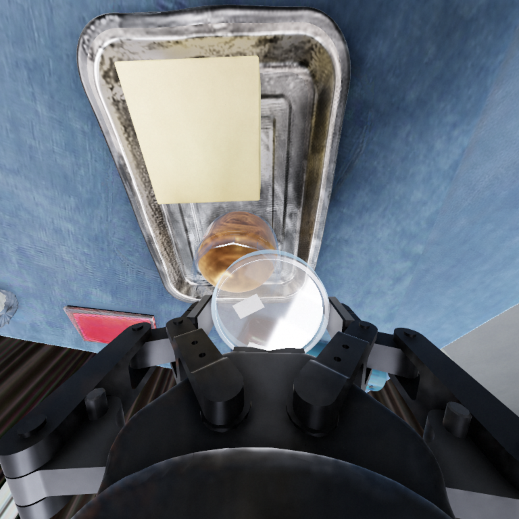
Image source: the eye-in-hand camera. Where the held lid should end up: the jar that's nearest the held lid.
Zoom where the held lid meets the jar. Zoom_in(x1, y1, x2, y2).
zoom_in(140, 180, 360, 400)
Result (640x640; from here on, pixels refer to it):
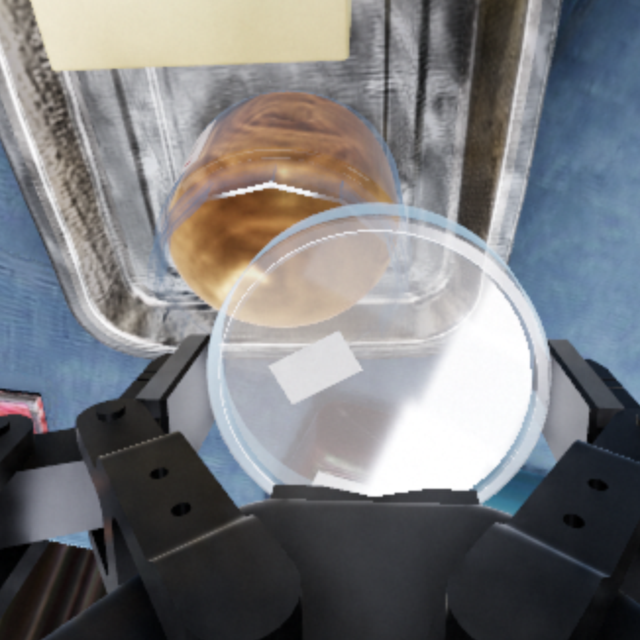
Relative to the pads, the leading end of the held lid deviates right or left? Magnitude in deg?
1° right
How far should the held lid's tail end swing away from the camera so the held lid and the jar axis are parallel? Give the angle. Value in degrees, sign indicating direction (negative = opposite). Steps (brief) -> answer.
Leading end at (376, 358)
10 mm back along its center line: (375, 375)
If it were straight, that would be at (378, 387)
The difference has a component of 9.8 px towards the camera
At about 2.77 px/mm, that's 9.8 / 2.77 = 3.5 mm
Its tail end leans asin(3.5 / 10) = 20° that way, so its leading end points away from the camera
=> 20
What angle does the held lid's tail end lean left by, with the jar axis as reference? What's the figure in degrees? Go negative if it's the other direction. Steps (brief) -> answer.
Leading end at (376, 358)
10 mm back along its center line: (375, 375)
If it were straight, that would be at (378, 387)
The difference has a component of 3.5 px left
At about 4.0 px/mm, that's 3.5 / 4.0 = 0.9 mm
Its tail end leans asin(0.9 / 10) = 5° that way, so its leading end points right
=> 5
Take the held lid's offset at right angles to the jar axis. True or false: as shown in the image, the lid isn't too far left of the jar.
True
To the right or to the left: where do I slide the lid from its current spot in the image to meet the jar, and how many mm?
To the left, 28.4 mm
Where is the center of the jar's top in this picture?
(279, 293)
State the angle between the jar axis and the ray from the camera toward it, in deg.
40
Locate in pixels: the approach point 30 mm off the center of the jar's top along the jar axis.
(267, 367)
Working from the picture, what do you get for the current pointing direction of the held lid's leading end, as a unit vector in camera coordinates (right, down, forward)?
[0.06, -0.21, 0.97]
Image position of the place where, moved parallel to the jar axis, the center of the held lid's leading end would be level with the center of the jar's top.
(372, 293)
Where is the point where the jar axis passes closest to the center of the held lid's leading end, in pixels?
(269, 358)
